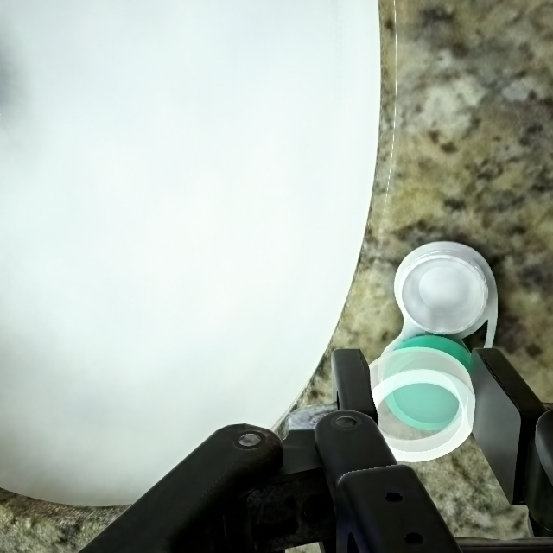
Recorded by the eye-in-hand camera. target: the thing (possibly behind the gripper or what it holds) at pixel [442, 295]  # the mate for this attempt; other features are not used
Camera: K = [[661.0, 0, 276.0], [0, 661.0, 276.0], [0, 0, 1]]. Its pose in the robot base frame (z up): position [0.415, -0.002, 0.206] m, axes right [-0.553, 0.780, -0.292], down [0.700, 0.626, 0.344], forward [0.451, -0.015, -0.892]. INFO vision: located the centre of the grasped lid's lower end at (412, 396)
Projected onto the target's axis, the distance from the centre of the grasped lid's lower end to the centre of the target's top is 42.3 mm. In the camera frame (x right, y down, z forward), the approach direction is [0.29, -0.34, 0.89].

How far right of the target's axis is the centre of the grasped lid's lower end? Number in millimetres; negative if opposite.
-2.6

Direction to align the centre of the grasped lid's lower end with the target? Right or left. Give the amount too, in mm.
2.6 mm right

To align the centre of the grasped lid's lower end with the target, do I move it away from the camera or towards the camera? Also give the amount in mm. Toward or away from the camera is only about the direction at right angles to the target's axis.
12.8 mm towards

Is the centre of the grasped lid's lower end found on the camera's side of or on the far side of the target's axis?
far side

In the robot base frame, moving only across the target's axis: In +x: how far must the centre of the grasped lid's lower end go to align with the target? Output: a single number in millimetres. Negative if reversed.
-12.4

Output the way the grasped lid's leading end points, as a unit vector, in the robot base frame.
[0.07, -0.29, -0.95]

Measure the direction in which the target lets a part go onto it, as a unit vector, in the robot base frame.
[0.00, 0.00, -1.00]

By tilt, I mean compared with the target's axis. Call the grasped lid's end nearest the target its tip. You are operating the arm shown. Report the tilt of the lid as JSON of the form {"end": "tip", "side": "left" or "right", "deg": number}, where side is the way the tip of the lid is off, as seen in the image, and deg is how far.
{"end": "tip", "side": "left", "deg": 17}

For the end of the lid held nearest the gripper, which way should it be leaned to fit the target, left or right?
left

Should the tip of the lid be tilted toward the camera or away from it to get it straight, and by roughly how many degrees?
Away from the camera, 5°

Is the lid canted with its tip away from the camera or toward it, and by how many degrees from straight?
Tip toward the camera, 5°
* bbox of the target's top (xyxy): [398, 254, 486, 334]
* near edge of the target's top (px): (450, 255)
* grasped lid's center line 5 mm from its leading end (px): (415, 408)
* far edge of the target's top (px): (434, 334)
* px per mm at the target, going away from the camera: 3.0
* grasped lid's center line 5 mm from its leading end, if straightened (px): (410, 406)
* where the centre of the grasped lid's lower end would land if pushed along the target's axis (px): (426, 330)
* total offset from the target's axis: 13.1 mm
